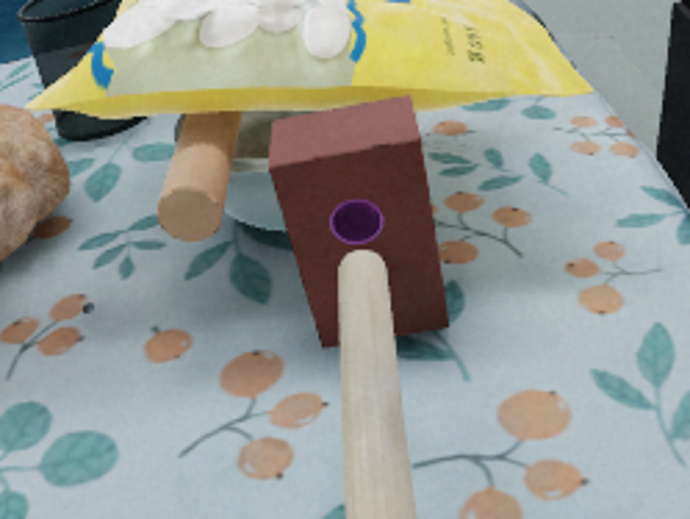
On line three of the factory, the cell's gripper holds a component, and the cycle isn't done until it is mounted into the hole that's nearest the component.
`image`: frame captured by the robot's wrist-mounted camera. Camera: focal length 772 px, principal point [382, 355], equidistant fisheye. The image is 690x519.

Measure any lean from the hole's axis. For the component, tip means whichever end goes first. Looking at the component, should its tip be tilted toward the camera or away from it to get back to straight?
toward
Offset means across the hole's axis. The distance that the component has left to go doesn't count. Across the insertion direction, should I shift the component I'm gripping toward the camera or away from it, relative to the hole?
I should shift it away from the camera.
